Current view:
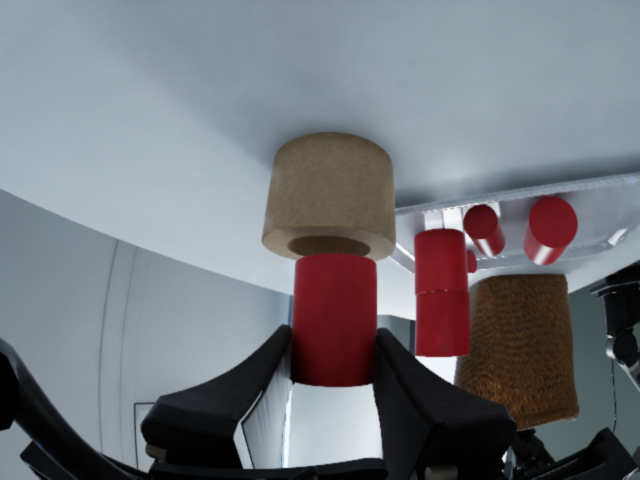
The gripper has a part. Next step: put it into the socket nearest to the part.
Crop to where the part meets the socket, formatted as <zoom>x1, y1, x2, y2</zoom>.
<zoom>220, 130, 500, 410</zoom>
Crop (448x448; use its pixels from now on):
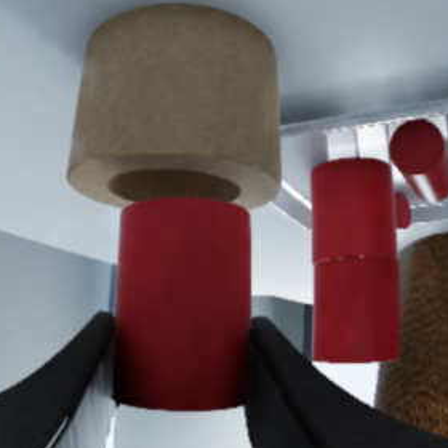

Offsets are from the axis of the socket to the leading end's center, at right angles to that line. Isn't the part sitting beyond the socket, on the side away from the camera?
No

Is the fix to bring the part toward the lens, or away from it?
Away from the lens, 13.0 mm.

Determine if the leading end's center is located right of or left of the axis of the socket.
right

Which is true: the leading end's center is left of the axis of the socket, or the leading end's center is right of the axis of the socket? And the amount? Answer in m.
right, 0.0037 m

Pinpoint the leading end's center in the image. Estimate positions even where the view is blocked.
[185, 215]

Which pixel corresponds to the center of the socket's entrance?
[173, 191]

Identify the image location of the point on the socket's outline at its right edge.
[240, 194]

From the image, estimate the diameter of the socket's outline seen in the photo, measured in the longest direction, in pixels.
134 px

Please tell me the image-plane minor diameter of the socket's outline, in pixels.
38 px

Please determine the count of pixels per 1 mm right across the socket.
3.3

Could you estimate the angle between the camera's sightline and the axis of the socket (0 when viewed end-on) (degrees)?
74°

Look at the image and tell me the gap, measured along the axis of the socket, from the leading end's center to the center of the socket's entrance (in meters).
0.0104 m

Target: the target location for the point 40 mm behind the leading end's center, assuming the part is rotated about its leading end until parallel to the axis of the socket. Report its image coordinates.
[176, 366]

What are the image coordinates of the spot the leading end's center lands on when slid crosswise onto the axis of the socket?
[171, 224]
